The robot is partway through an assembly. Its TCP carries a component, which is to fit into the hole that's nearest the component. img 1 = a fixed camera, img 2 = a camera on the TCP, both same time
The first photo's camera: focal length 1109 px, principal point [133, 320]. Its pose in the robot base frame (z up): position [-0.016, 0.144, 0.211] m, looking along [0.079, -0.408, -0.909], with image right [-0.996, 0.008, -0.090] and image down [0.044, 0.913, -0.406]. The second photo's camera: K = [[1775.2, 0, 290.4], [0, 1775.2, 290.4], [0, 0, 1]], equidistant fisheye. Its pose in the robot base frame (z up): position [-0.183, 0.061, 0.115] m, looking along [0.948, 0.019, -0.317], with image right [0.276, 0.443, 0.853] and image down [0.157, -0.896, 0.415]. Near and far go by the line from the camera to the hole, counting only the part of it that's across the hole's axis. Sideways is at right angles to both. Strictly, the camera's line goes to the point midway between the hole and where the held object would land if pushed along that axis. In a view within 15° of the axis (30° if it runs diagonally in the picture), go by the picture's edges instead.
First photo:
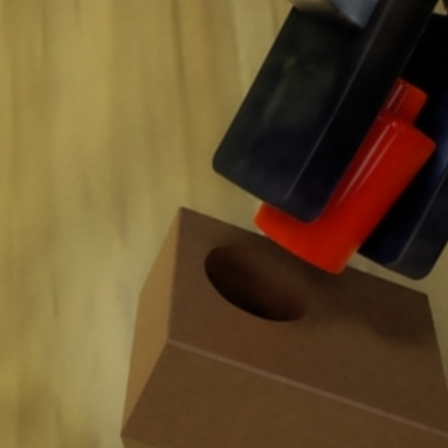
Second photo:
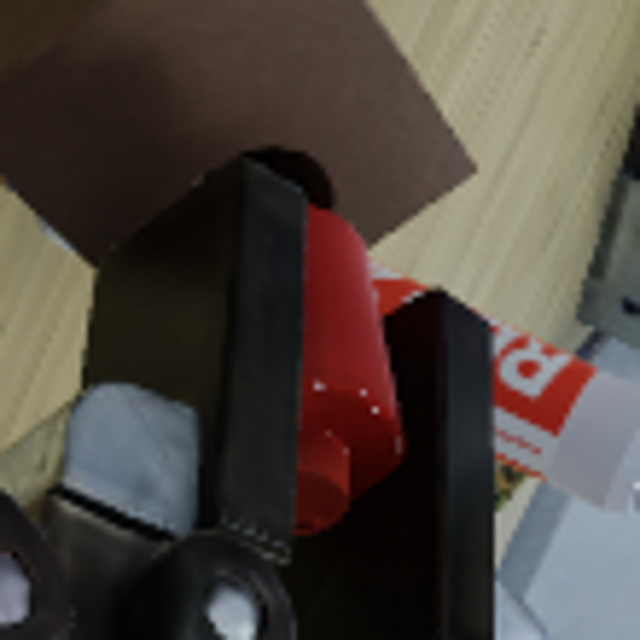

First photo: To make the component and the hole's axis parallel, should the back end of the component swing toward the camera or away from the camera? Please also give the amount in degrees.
20 degrees toward

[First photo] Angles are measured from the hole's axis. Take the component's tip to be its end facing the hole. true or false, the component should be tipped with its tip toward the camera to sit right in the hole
false

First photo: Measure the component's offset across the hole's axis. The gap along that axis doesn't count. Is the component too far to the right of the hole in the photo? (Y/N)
Y

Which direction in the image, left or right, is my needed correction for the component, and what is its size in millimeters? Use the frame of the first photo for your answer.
Left, 2.6 mm

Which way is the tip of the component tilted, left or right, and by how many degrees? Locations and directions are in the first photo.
Left, 4 degrees
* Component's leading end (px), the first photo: [295, 246]
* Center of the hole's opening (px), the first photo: [256, 282]
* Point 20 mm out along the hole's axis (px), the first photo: [312, 179]
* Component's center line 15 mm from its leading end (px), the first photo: [350, 160]
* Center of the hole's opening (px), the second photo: [251, 222]
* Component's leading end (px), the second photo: [285, 263]
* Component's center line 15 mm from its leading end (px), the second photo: [291, 383]
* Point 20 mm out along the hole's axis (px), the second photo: [333, 361]
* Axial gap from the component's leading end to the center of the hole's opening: 9.1 mm
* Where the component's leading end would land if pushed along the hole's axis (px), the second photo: [249, 202]
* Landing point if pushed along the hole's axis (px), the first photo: [270, 291]
